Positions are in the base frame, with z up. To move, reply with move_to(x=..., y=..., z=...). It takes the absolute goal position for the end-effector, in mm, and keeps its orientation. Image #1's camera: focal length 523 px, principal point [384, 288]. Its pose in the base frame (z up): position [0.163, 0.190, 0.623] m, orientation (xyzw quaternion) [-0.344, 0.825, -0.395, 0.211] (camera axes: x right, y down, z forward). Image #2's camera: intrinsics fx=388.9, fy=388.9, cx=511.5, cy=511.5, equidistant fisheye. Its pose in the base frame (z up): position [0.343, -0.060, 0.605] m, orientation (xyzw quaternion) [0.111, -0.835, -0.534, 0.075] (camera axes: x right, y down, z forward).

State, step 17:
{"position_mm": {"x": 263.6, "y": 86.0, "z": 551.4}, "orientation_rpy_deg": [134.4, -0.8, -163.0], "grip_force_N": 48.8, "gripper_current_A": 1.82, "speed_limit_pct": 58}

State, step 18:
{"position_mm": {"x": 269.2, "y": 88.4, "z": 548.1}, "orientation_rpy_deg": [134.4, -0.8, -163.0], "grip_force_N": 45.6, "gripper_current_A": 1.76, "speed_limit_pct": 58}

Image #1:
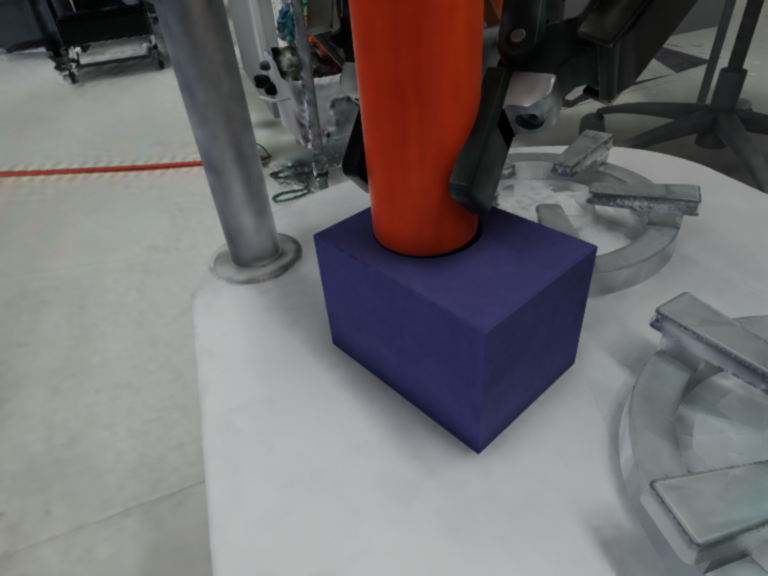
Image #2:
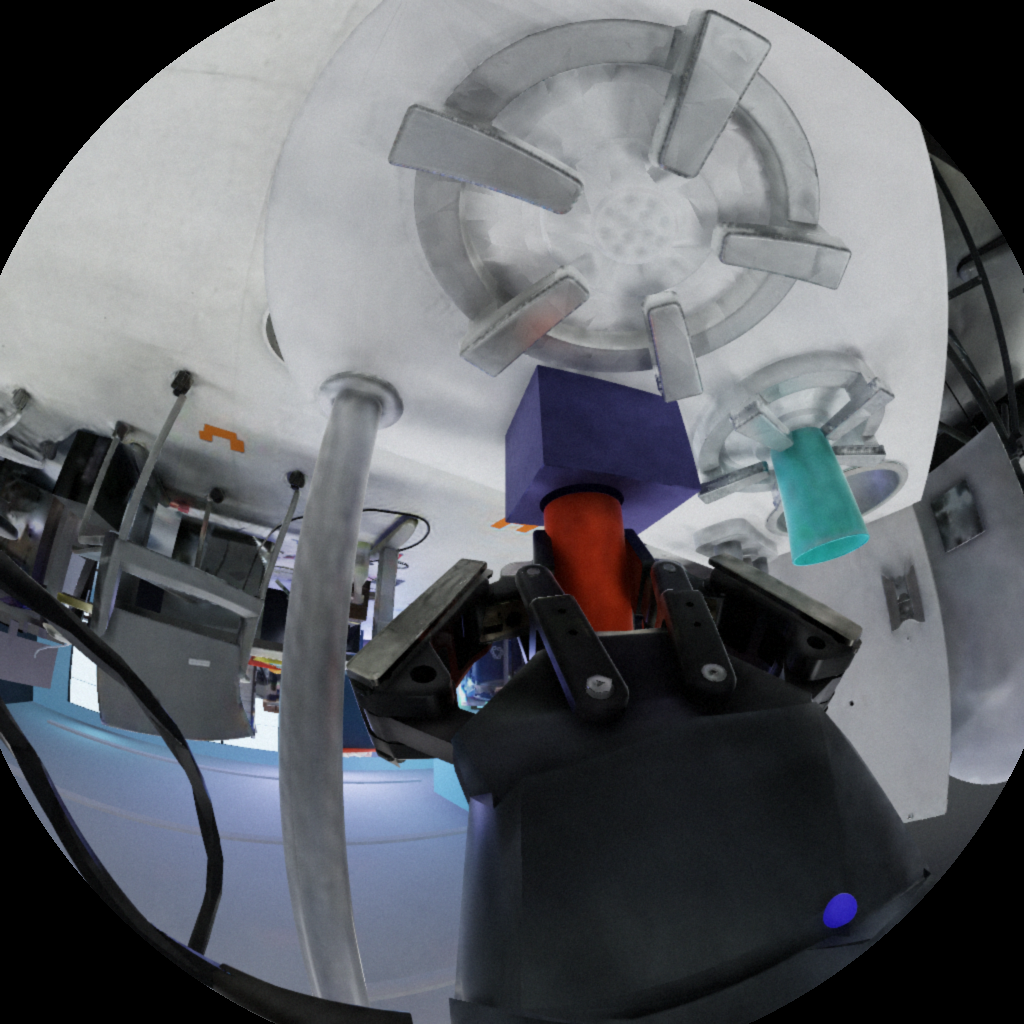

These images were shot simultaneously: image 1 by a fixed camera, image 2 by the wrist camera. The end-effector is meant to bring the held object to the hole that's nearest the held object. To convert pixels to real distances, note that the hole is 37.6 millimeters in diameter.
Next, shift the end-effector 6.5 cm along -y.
move_to(x=269.2, y=23.4, z=548.1)
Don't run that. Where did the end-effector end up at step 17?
{"x": 263.6, "y": 86.0, "z": 551.4}
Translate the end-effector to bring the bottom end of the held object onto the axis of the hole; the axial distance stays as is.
move_to(x=270.4, y=86.0, z=548.1)
